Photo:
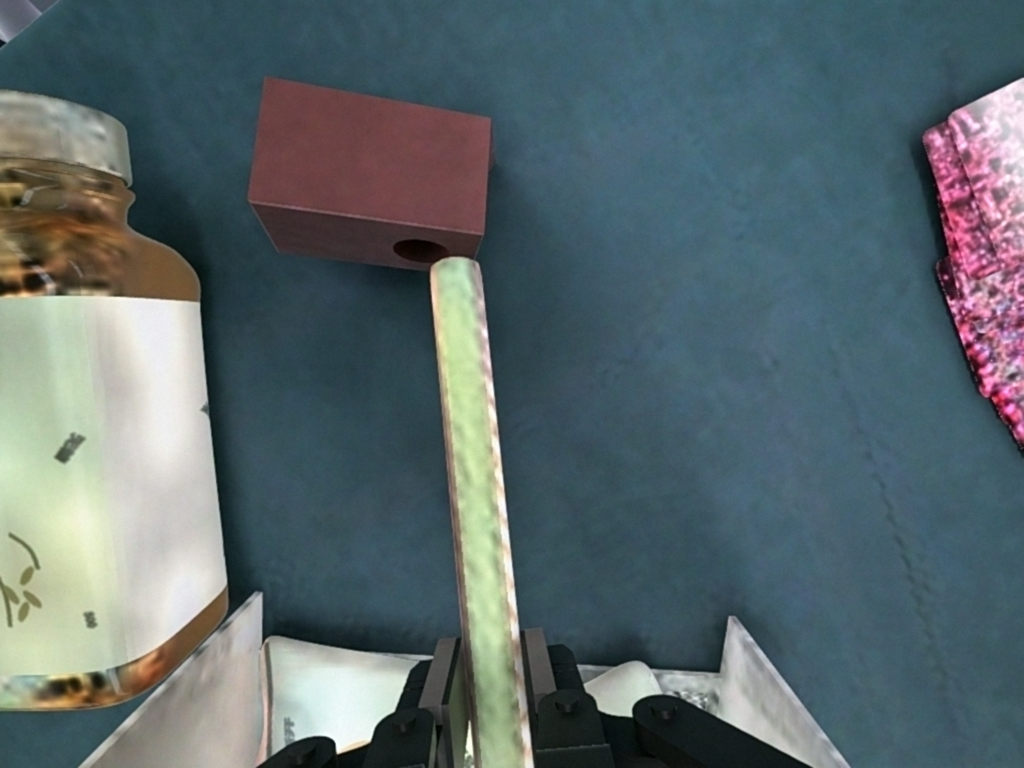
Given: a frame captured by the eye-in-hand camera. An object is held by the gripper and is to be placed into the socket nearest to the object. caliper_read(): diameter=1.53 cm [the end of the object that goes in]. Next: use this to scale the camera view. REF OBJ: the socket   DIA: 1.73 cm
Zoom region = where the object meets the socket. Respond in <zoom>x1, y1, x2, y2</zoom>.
<zoom>330, 210, 540, 420</zoom>
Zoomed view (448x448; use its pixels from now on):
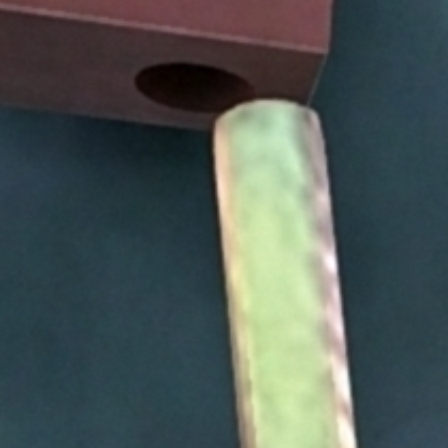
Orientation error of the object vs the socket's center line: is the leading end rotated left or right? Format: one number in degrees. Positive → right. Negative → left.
-9
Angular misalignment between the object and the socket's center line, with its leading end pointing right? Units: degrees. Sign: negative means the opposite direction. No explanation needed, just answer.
-9
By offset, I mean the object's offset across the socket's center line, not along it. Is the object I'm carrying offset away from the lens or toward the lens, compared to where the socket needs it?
It's offset toward the lens.
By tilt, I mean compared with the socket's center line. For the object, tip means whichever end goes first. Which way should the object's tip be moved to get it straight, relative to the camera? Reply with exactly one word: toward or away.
away
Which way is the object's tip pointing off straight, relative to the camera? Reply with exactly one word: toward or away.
toward
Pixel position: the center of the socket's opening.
(195, 89)
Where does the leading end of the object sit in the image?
(266, 113)
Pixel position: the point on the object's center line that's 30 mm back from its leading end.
(286, 322)
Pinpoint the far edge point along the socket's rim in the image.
(195, 112)
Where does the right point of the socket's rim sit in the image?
(256, 96)
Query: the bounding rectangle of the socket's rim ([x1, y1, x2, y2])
[133, 62, 256, 113]
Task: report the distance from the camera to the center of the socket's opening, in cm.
16.5 cm
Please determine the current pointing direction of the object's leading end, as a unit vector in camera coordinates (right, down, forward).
[-0.11, -0.99, 0.10]
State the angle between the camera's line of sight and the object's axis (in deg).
70°
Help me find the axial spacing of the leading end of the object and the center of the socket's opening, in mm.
3.8 mm
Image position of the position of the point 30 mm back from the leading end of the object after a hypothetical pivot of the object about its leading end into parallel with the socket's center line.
(251, 321)
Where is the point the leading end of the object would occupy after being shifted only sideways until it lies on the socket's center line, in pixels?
(193, 114)
